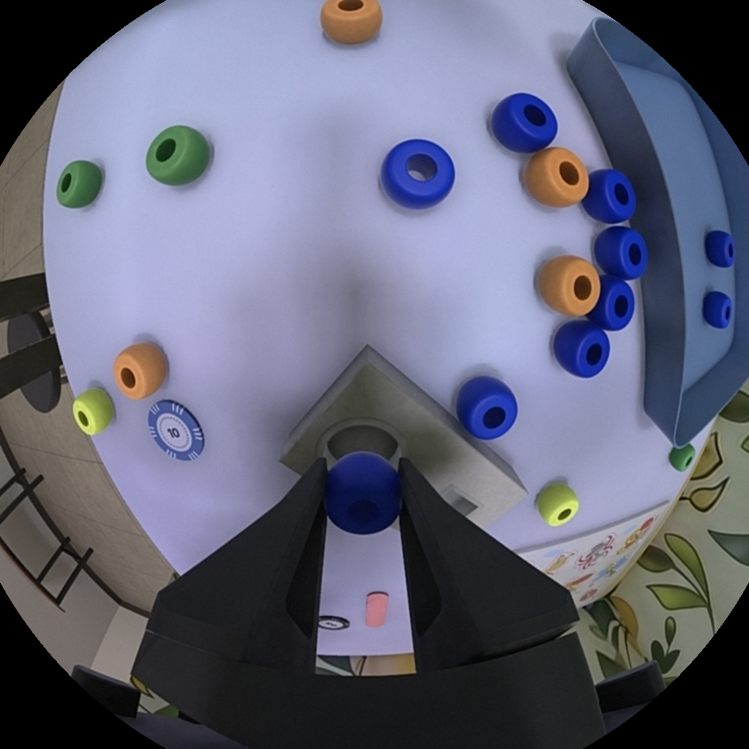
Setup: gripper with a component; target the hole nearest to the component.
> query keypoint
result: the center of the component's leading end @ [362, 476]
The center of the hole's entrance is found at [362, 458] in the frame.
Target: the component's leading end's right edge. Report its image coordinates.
[394, 476]
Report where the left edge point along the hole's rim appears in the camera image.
[323, 457]
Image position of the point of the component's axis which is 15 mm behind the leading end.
[362, 500]
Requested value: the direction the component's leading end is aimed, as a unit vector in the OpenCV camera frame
[-0.04, -0.26, 0.97]
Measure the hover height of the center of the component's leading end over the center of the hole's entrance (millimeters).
12.4
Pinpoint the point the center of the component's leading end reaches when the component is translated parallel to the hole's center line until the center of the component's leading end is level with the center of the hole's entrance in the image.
[362, 457]
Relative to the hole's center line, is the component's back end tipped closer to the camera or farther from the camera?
Closer
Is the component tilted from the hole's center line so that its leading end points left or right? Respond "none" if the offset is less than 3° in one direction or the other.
none
